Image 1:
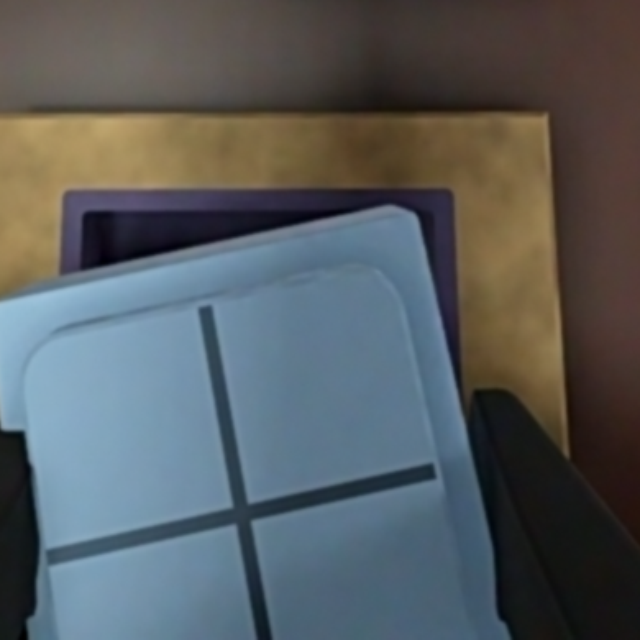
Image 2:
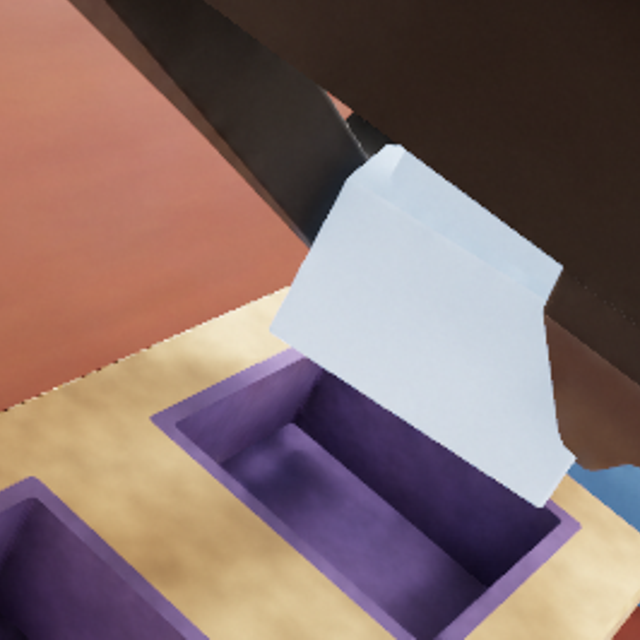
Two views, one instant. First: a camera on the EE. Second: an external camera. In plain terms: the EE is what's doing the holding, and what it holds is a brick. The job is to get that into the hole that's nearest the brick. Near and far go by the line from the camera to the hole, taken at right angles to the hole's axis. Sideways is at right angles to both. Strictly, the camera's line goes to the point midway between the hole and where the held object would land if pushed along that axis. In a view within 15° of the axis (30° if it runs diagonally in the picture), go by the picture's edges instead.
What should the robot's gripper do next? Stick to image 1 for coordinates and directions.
Roll the brick 11.5° clockwise, as seen from its rear end. Then slide it straight in.
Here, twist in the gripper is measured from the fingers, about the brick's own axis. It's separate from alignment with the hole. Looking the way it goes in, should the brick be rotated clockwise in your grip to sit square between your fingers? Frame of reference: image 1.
Yes
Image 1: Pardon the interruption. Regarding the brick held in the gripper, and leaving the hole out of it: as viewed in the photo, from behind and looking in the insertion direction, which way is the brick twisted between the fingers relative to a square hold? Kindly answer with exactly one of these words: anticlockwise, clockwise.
anticlockwise
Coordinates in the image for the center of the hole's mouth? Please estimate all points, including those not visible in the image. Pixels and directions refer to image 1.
(258, 400)
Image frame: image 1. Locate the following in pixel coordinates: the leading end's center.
(252, 439)
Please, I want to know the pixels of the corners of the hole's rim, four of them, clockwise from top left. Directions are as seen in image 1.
(82, 210), (433, 209), (448, 606), (68, 606)
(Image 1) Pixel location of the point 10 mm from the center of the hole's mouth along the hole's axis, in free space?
(256, 420)
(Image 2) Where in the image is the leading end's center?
(448, 356)
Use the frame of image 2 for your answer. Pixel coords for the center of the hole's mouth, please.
(377, 475)
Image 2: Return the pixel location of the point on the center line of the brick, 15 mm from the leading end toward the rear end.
(515, 246)
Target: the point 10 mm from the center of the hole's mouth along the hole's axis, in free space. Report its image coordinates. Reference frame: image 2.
(417, 409)
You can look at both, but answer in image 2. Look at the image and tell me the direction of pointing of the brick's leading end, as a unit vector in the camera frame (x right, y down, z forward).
[-0.41, 0.78, 0.47]
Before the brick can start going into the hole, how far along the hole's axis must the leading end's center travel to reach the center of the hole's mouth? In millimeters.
17.7 mm
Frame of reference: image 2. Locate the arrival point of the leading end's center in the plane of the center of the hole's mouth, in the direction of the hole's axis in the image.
(375, 474)
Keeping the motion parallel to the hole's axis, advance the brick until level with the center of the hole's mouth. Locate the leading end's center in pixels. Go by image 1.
(255, 402)
